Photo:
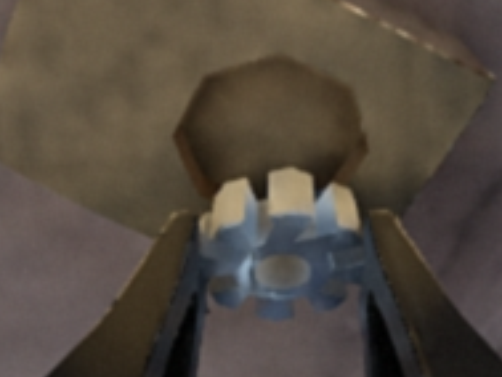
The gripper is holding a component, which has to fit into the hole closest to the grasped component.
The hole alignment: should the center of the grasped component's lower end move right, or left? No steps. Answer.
Left
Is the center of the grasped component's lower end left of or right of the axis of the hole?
Right
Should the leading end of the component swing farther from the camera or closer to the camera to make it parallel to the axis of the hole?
Farther
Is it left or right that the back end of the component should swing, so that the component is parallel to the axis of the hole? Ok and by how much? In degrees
0 degrees
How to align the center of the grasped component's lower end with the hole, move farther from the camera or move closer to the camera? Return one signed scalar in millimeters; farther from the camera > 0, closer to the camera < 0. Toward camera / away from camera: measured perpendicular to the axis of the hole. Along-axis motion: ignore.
-17.1
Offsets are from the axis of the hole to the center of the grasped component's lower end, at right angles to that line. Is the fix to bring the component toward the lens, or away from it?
Toward the lens, 17.1 mm.
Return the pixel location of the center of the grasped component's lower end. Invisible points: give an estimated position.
[281, 228]
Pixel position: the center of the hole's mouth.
[271, 145]
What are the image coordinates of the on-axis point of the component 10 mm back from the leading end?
[282, 265]
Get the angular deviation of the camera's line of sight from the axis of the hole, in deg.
31 degrees
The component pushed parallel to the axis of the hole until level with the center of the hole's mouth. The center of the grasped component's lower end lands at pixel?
[281, 215]
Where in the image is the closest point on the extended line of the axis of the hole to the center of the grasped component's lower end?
[271, 156]
